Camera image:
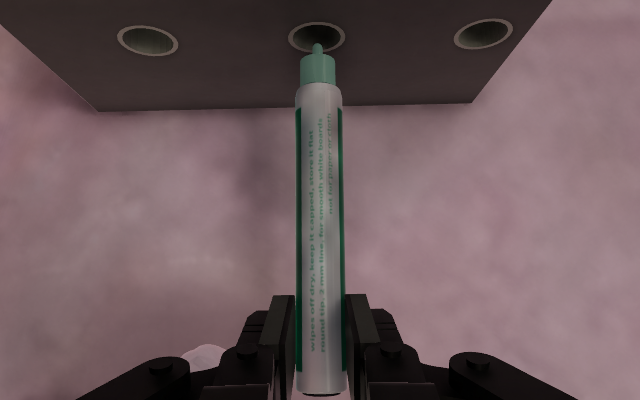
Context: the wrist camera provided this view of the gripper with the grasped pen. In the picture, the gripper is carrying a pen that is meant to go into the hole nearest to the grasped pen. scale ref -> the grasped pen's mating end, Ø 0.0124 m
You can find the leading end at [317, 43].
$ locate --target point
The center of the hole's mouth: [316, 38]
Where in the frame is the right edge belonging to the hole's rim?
[340, 37]
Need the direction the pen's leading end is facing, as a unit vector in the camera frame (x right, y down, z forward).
[-0.01, -0.98, 0.22]
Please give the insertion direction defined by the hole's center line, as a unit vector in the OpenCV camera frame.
[-0.03, -0.98, 0.21]
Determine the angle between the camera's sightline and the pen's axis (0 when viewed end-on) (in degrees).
60
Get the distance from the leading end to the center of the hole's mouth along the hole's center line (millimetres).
0.4
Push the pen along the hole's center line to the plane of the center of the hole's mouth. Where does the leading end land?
[317, 42]
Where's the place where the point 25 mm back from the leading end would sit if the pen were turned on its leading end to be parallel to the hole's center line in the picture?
[319, 108]
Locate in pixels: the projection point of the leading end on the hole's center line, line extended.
[316, 39]
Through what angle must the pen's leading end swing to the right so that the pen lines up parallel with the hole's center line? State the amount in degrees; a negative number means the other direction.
-1
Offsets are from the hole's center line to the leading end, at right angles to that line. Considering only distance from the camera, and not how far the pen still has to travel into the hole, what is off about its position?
It is too far from the camera
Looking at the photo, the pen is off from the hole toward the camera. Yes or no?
No
